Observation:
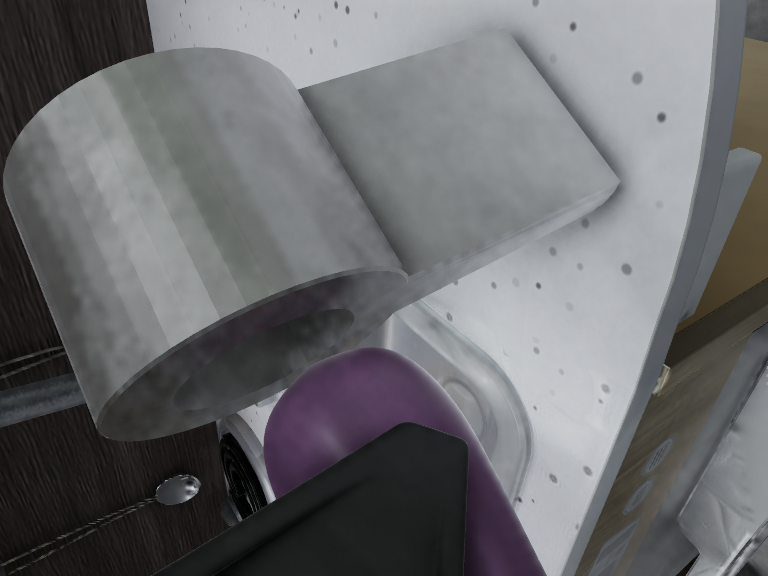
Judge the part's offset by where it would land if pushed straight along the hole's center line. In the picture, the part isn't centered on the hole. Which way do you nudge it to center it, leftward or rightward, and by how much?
Leftward, 7.5 mm
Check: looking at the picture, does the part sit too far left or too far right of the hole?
Too far right
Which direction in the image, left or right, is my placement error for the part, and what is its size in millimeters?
Right, 7.5 mm
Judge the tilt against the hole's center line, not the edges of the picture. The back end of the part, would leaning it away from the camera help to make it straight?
No
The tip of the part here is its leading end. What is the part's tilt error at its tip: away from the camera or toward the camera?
The tip is off by 2° toward the camera.
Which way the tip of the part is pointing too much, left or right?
It points too much to the left.
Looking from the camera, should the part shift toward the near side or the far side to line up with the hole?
Far side
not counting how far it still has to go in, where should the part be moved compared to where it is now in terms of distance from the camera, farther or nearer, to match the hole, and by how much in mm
farther, 2.9 mm
